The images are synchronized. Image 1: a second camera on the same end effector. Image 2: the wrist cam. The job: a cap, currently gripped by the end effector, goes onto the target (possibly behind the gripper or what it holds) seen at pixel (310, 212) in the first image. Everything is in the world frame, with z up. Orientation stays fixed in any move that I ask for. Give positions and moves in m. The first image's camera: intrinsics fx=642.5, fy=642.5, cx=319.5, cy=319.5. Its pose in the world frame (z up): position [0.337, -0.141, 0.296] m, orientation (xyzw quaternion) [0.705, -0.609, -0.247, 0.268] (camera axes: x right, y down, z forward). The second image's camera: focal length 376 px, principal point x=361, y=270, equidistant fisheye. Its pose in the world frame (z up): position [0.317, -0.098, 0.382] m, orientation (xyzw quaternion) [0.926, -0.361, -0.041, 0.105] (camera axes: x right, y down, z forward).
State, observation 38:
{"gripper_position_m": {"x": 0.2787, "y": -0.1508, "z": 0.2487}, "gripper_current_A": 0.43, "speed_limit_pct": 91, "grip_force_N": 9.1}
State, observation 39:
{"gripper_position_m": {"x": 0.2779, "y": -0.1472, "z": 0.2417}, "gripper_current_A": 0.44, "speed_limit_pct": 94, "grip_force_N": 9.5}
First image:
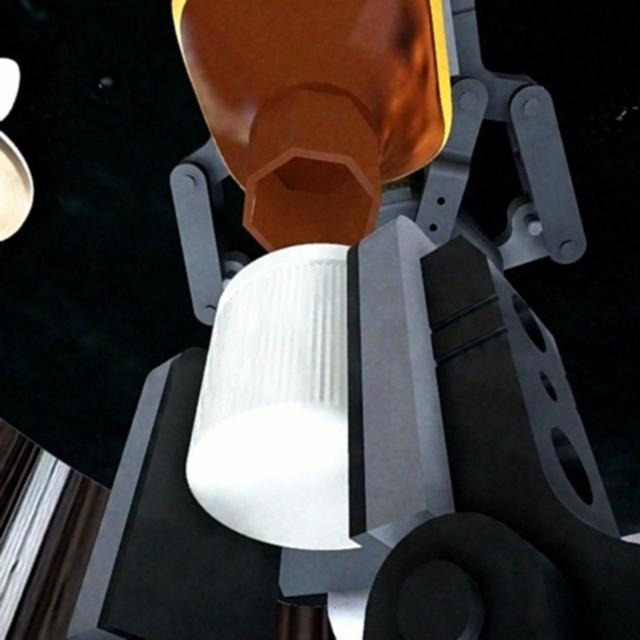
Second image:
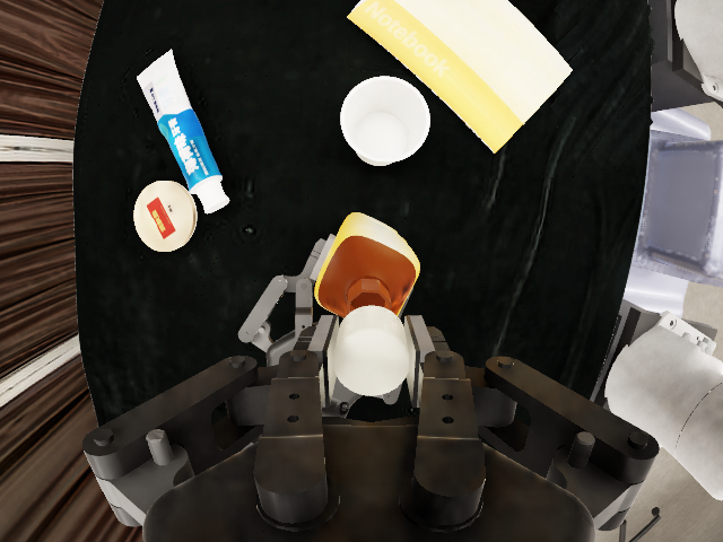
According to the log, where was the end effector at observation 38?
{"x": 0.2787, "y": -0.1508, "z": 0.2487}

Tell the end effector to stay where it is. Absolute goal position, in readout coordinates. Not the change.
{"x": 0.2779, "y": -0.1472, "z": 0.2417}

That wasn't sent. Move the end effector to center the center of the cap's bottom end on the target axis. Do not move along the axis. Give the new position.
{"x": 0.2795, "y": -0.1444, "z": 0.2417}
